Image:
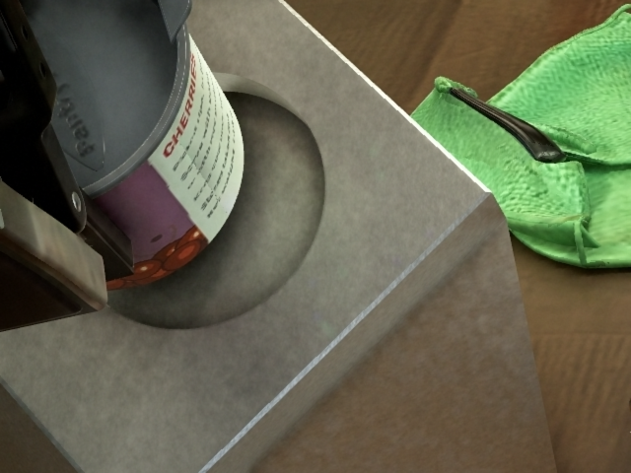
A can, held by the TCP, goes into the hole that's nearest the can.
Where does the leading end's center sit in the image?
(122, 170)
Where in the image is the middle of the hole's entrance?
(191, 198)
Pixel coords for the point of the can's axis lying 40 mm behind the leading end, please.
(59, 101)
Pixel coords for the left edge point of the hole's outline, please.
(62, 211)
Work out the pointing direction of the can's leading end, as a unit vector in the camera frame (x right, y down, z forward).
[0.26, 0.35, 0.90]
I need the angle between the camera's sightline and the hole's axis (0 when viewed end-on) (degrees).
28°
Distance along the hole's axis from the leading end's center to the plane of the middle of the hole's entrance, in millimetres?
2.9 mm
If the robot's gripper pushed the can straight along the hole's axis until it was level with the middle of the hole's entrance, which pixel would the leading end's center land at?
(126, 174)
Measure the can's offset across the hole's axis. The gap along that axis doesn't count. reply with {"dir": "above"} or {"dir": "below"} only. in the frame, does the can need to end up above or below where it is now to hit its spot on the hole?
{"dir": "below"}
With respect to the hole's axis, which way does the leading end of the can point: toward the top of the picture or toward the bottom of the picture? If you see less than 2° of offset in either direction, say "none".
none
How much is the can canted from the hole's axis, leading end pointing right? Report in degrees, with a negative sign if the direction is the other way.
0
